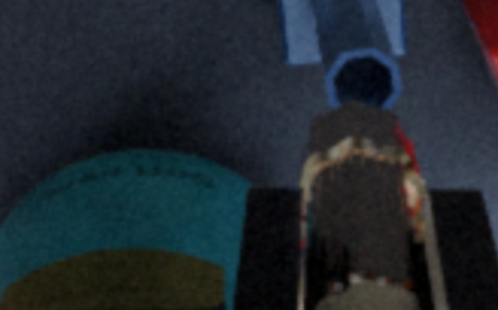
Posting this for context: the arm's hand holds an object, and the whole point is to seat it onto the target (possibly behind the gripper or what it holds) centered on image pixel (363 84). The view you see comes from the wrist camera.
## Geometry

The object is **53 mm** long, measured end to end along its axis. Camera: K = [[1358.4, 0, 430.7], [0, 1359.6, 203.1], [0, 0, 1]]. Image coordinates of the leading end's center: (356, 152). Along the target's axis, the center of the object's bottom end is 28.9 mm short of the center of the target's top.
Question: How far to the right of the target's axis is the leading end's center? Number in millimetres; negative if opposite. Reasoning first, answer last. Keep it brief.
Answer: Leading end at (356, 152), target at (363, 84)
Gap along the axis ≈ 28.9 mm
Pushed straight on, it lands at (342, 87)
Its miss has a component of 20.7 px to the left
Scale that way ≈ 5.93 px/mm
Offset = 20.7 / 5.93 = 3.5 mm
So: -3.5

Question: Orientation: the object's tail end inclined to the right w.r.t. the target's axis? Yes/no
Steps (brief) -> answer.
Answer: Leading end at (356, 152)
30 mm back along its center line: (363, 244)
If it were straight, that would be at (375, 240)
The difference has a component of 13.0 px to the left
At about 7.73 px/mm, that's 13.0 / 7.73 = 1.7 mm
Its tail end leans asin(1.7 / 30) = 3° that way, so its leading end points to the right
So: no

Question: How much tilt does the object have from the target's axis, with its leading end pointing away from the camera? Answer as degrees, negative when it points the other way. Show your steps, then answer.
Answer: Leading end at (356, 152)
30 mm back along its center line: (363, 244)
If it were straight, that would be at (375, 240)
The difference has a component of 0.6 px further from the camera
At about 6.9 px/mm, that's 0.6 / 6.9 = 0.1 mm
Its tail end leans asin(0.1 / 30) = 0° that way
So: 0
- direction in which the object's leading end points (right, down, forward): [-0.08, -0.43, 0.90]
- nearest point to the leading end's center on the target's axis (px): (380, 149)
